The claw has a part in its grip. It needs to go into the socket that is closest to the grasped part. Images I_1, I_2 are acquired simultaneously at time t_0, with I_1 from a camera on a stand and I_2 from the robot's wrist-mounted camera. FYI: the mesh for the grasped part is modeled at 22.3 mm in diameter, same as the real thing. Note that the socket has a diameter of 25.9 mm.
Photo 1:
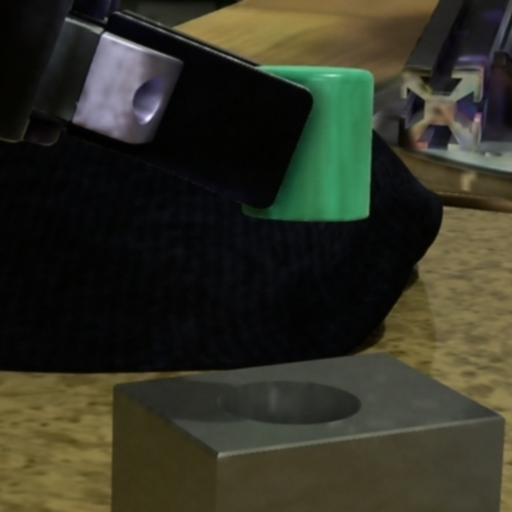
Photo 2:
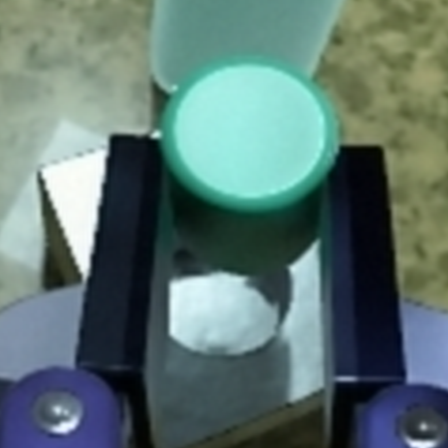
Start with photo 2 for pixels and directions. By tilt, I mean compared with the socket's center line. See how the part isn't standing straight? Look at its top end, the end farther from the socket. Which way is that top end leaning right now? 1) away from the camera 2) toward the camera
2
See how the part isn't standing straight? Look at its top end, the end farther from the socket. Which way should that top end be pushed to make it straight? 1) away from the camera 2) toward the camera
1
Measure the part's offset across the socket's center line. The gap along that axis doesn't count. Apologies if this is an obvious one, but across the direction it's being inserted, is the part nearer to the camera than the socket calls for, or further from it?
further
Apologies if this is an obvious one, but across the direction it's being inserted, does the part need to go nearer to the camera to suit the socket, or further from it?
nearer
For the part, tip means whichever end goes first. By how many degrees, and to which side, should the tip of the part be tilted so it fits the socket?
8° to the left
